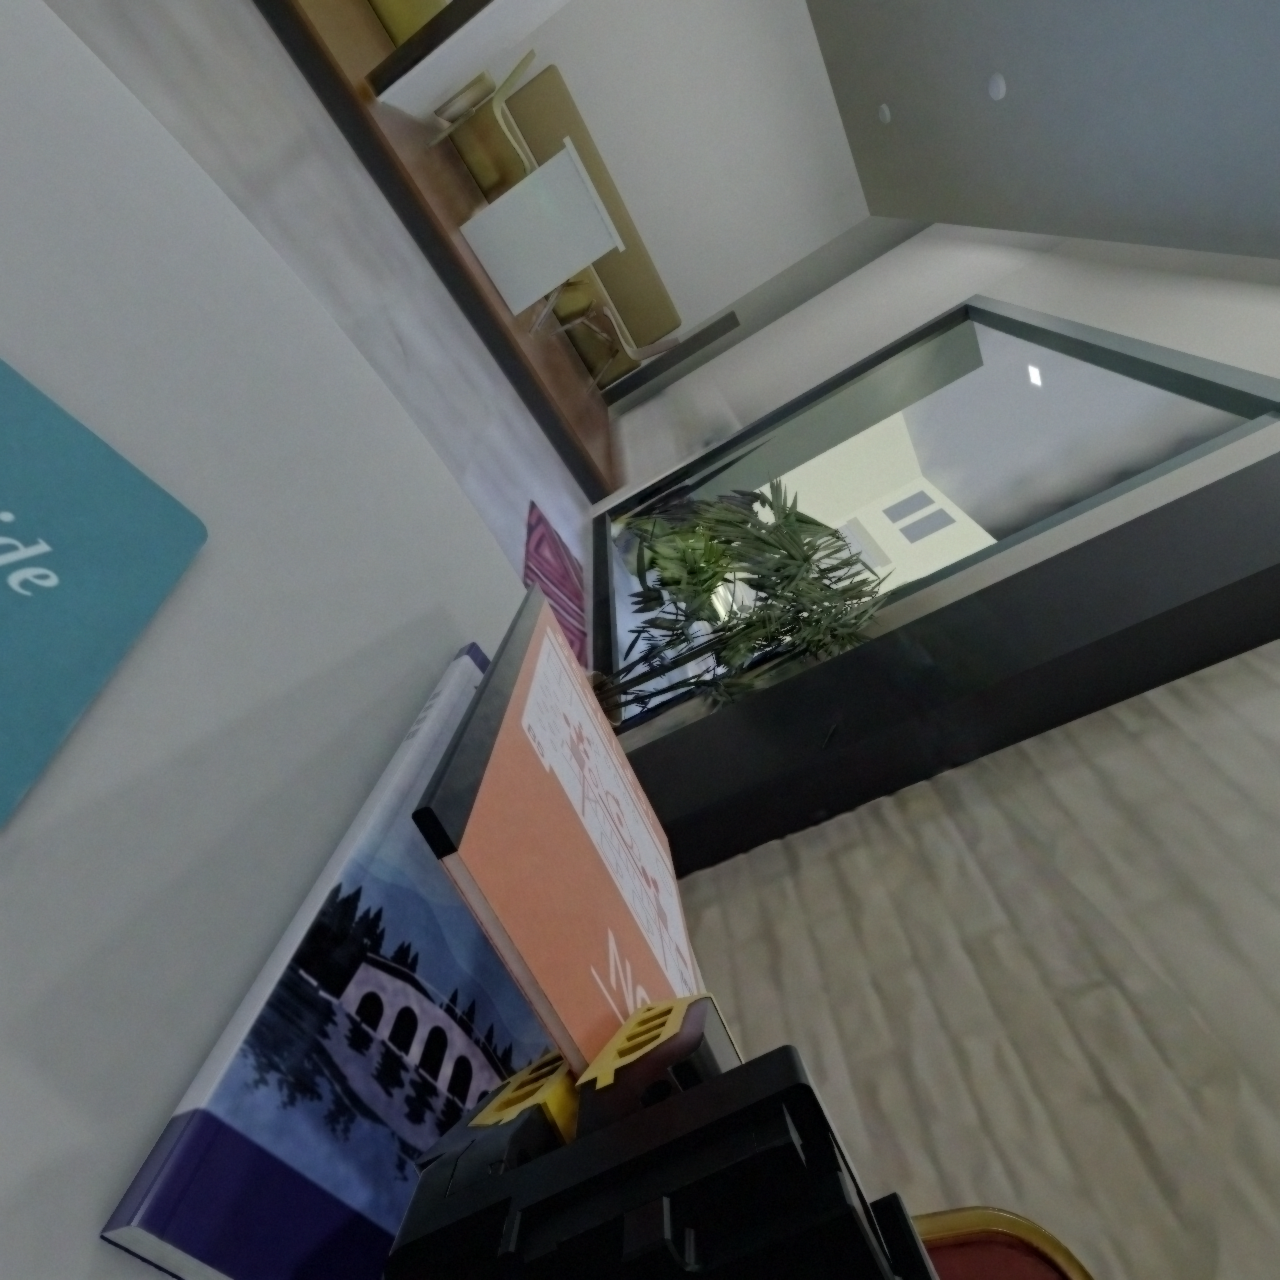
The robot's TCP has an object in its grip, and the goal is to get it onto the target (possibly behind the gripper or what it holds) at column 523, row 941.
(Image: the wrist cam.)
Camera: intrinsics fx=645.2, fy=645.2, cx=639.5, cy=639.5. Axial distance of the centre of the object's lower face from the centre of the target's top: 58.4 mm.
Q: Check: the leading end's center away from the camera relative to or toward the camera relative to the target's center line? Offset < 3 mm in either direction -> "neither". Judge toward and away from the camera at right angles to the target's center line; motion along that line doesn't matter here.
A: toward
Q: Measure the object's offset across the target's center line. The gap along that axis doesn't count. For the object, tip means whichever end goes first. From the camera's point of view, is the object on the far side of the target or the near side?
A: The near side
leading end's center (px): (605, 834)
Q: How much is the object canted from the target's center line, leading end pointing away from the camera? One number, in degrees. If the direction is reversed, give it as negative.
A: -13
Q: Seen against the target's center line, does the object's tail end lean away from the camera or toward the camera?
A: away
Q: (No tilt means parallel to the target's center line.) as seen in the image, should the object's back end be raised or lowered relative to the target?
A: it should be lowered.
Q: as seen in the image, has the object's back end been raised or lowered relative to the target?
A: it's been raised.
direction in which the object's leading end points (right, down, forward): [-0.91, 0.42, 0.04]
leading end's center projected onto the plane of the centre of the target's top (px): (490, 883)
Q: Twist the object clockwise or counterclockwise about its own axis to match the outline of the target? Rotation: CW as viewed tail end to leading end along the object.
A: counterclockwise
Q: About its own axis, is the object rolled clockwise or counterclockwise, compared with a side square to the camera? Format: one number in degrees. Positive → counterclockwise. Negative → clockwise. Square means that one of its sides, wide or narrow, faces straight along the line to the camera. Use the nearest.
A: 29
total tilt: 13°
